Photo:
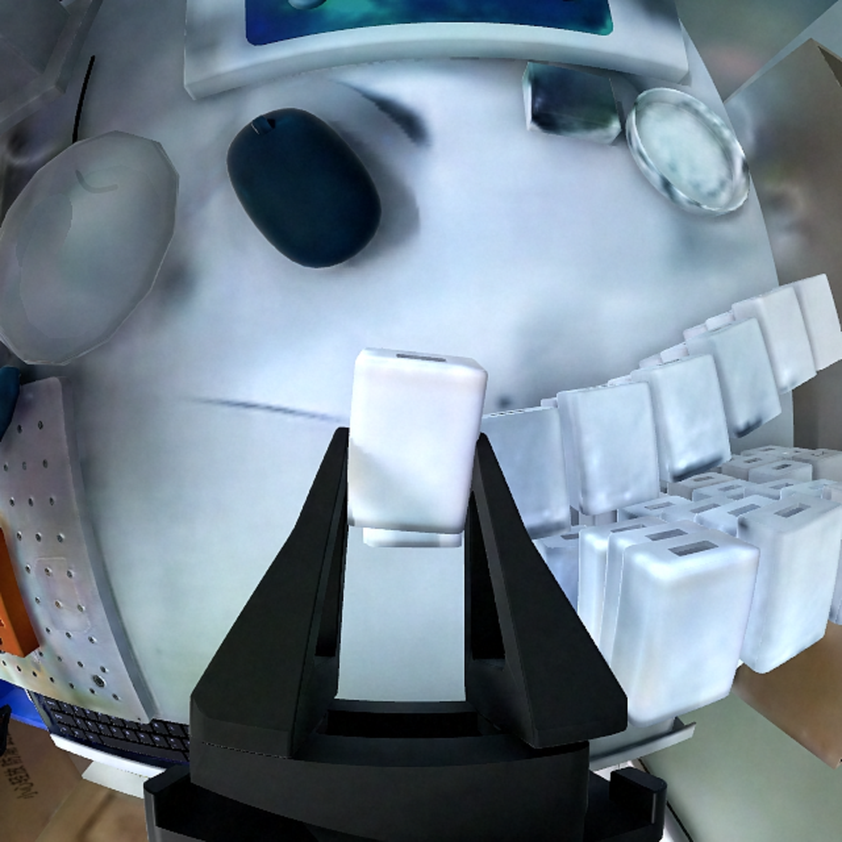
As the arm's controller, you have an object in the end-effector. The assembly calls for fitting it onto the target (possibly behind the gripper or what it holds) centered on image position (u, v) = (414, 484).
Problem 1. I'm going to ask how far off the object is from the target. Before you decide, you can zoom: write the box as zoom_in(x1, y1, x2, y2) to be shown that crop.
zoom_in(200, 180, 640, 620)
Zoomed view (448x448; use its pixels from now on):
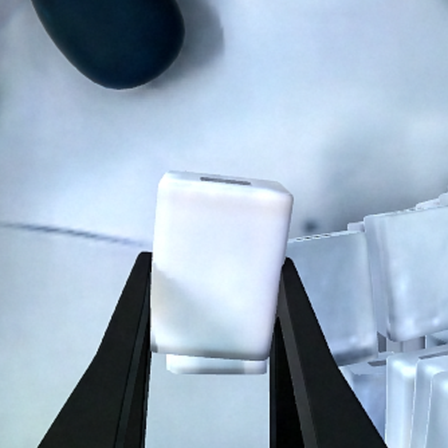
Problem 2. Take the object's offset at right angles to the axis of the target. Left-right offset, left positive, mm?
1.1 mm
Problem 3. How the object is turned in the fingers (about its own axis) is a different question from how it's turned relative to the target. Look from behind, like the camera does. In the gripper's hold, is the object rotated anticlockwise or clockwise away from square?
It's rotated clockwise by 3 degrees.
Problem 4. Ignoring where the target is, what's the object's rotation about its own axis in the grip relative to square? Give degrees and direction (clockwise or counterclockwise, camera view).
3° clockwise
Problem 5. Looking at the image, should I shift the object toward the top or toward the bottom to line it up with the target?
Shift it toward the bottom of the image.
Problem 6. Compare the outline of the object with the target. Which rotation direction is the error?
Clockwise
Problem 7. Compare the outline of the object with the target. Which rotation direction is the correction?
Counterclockwise
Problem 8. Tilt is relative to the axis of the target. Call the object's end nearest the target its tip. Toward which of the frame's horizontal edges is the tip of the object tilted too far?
Toward the top edge
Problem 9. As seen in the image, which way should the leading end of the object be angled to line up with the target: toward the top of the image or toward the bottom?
bottom
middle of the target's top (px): (218, 310)
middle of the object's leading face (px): (215, 250)
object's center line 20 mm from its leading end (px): (217, 276)
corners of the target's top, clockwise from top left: (170, 243), (265, 242), (265, 373), (173, 374)
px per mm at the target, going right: 3.0
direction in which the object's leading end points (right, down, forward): [-0.04, -0.32, 0.95]
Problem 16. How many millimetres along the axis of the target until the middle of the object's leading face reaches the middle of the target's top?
Hard to tell when looking along the axis: probably 6 to 21 mm. A look from the side would settle it.
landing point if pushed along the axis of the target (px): (215, 248)
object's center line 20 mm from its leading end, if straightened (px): (215, 255)
